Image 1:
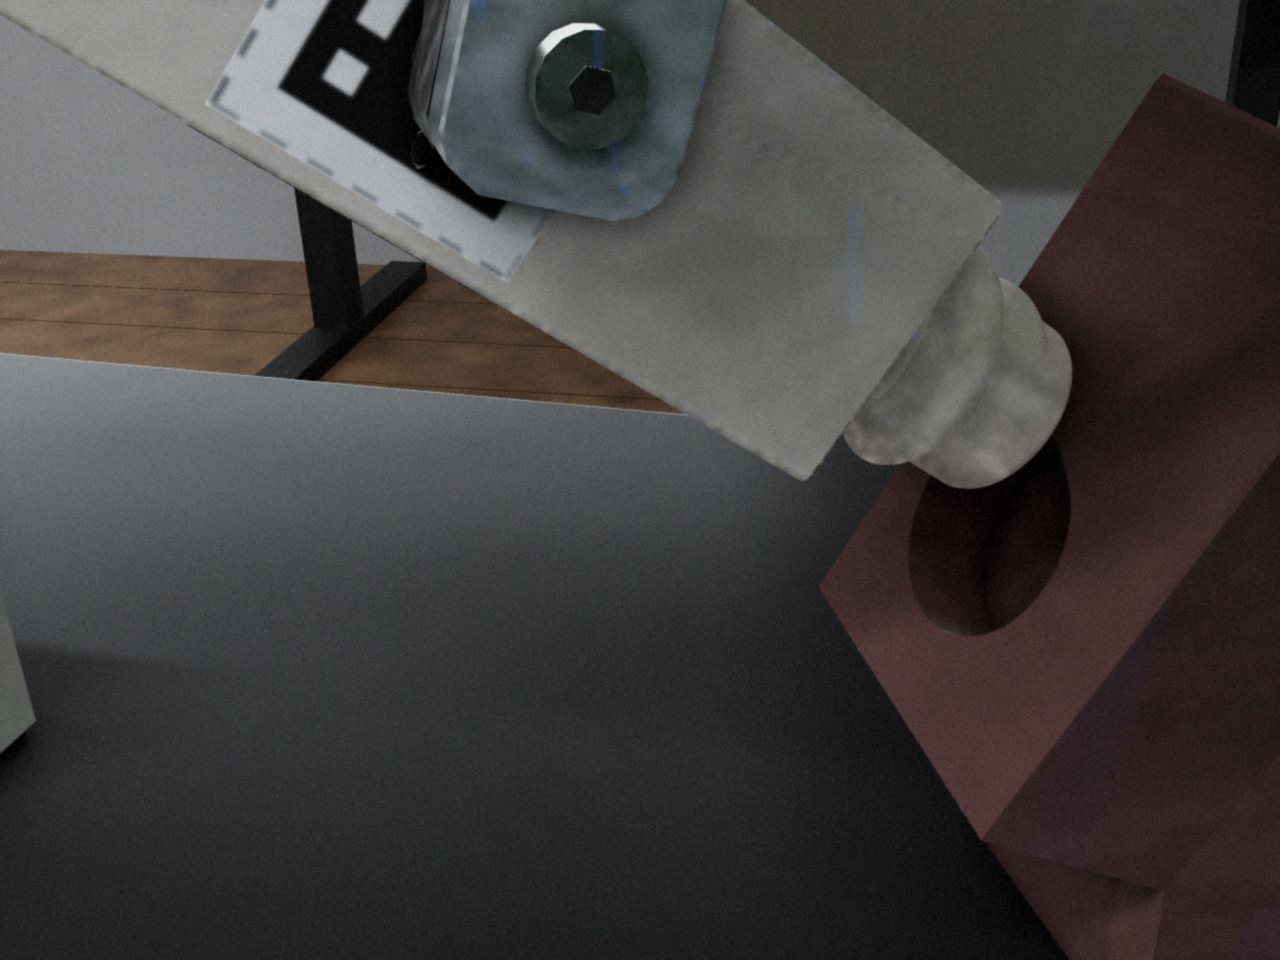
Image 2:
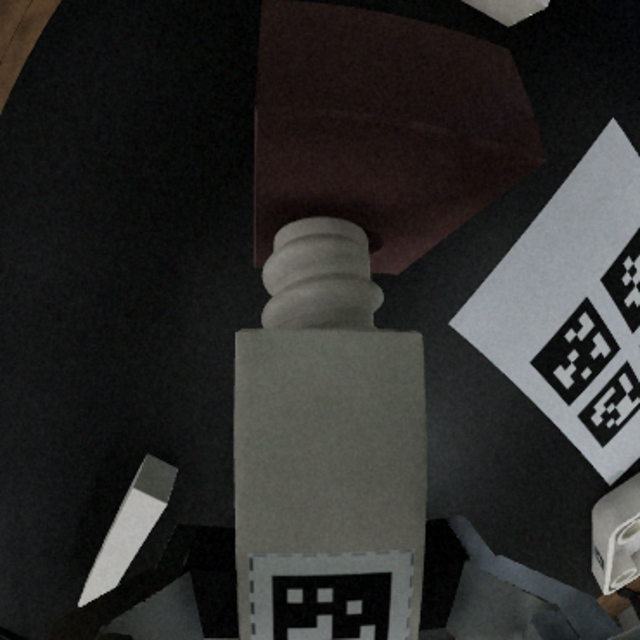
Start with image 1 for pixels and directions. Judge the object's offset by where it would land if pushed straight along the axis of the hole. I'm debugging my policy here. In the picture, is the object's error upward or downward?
Upward
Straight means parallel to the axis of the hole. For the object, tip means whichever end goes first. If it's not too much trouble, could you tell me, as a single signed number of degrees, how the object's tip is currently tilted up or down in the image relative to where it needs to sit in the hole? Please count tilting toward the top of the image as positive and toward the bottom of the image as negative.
-7°
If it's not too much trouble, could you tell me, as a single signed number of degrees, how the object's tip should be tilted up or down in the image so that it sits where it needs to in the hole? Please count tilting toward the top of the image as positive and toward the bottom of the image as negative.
+7°
